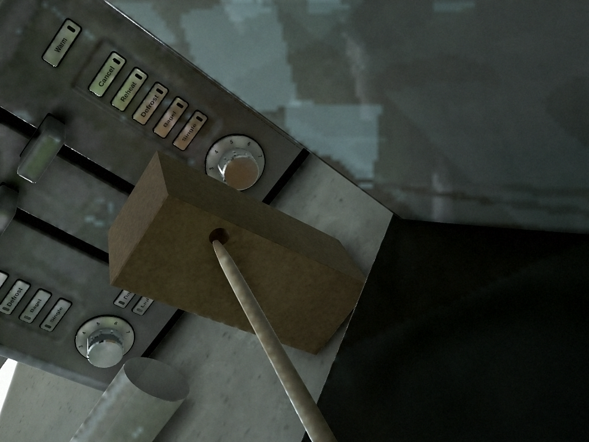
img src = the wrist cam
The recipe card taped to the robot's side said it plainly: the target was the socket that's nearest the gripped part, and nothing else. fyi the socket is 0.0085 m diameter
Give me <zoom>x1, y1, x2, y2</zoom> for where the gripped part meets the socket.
<zoom>160, 190, 260, 290</zoom>
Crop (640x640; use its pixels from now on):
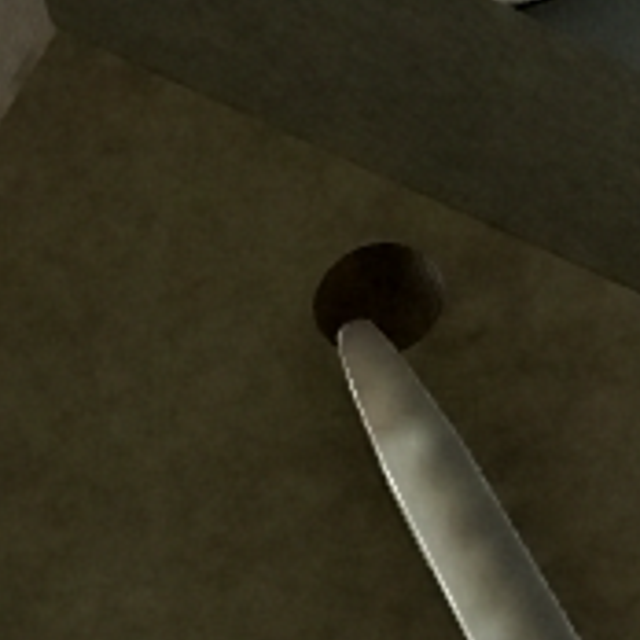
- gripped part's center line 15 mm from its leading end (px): (427, 466)
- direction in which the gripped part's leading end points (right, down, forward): [-0.41, -0.53, 0.74]
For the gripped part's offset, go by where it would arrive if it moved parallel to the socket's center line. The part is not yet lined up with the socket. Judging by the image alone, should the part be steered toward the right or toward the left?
Toward the right
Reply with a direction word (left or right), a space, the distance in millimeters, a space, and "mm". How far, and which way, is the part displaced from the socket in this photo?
left 2.2 mm
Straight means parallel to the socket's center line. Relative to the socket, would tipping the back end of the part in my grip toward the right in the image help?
No
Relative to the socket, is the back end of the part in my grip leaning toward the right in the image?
Yes
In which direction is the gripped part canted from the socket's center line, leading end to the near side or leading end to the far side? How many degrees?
6° to the near side
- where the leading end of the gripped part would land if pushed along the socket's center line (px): (350, 320)
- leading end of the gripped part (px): (353, 330)
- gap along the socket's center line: 0.12 cm
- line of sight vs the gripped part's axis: 39°
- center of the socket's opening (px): (379, 300)
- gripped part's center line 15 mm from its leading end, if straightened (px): (397, 457)
